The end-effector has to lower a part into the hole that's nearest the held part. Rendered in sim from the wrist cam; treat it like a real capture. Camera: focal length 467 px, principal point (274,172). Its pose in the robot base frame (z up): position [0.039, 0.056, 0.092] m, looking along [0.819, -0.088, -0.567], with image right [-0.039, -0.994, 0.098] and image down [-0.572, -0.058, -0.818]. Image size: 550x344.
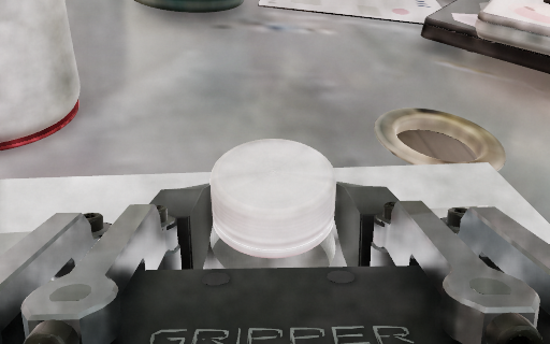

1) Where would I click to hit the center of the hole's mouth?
(273,238)
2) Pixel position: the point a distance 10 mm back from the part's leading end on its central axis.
(273,191)
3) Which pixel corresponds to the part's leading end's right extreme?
(334,216)
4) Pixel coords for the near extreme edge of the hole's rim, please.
(267,285)
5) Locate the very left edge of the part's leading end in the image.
(212,209)
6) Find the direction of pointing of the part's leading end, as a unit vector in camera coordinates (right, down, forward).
[0.00, 0.78, 0.62]
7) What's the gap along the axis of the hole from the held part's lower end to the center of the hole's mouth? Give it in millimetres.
6 mm
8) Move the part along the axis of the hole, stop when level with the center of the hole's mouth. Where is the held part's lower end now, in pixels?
(271,226)
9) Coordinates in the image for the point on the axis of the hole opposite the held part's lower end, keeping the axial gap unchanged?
(275,224)
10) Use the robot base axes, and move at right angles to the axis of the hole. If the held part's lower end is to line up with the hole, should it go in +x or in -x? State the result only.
-x
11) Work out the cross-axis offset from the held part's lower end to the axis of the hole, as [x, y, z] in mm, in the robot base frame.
[-5.9, -0.5, 0.0]
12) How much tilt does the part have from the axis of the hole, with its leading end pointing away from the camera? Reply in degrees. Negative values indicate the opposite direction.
4
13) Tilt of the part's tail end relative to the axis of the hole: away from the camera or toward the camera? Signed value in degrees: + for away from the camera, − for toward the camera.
-4
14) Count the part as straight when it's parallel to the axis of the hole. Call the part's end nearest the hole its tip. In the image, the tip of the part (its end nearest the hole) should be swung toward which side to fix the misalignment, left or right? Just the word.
left
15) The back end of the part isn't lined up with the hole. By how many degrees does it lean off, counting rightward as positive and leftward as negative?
-5°
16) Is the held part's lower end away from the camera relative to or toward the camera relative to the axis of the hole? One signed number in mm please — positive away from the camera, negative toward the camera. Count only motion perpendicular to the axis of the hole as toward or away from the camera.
6
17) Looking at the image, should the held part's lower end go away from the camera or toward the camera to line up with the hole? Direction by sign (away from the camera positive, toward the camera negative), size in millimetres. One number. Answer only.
-6
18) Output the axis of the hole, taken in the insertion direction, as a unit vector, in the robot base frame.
[0.00, 0.00, -1.00]
